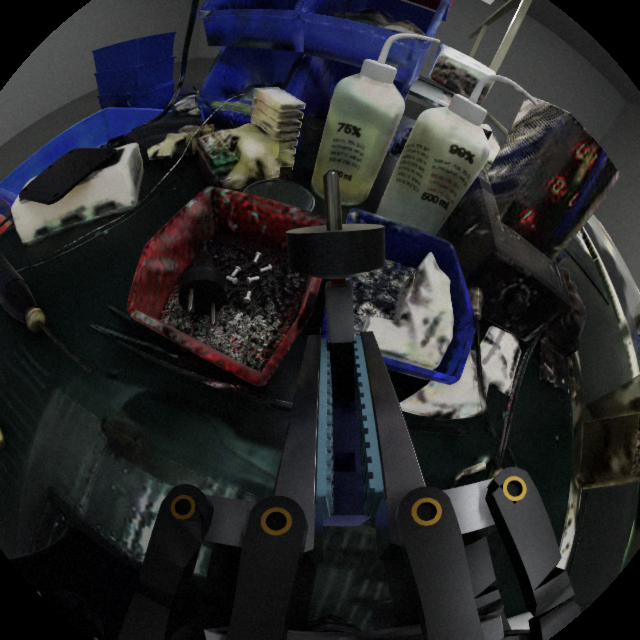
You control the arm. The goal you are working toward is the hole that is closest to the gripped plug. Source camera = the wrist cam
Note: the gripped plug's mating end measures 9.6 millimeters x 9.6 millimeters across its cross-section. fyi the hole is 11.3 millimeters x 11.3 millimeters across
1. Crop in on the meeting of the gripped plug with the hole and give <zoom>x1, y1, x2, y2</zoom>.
<zoom>270, 300, 410, 440</zoom>
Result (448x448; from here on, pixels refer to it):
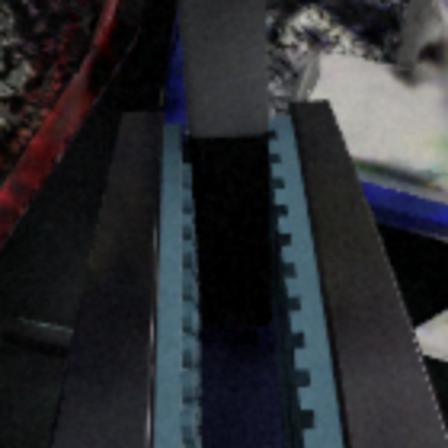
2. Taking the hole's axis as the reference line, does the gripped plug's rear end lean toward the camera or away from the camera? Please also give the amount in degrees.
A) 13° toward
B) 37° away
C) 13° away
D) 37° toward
C
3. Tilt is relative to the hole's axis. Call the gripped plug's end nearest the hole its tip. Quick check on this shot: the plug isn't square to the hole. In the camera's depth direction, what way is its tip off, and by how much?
Toward the camera, 13°
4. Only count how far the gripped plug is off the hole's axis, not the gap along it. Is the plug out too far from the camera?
No
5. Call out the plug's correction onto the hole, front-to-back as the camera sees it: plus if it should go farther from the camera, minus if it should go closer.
+2.2 mm
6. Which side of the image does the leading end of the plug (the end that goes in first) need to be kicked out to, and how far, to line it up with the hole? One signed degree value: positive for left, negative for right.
12°
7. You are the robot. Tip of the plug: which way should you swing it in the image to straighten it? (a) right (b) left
b
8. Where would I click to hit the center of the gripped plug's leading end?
(235, 308)
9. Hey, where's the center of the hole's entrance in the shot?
(233, 310)
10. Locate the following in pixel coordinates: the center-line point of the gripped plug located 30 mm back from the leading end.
(227, 106)
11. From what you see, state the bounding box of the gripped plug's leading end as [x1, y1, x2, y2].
[198, 284, 273, 333]
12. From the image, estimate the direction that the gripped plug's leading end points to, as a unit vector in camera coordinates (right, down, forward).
[0.08, 0.91, 0.40]
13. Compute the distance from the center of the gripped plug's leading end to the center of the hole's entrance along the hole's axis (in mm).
3.5 mm
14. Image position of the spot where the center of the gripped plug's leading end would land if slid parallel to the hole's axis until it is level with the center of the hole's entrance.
(232, 323)
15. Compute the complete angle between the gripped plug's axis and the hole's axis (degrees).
18°
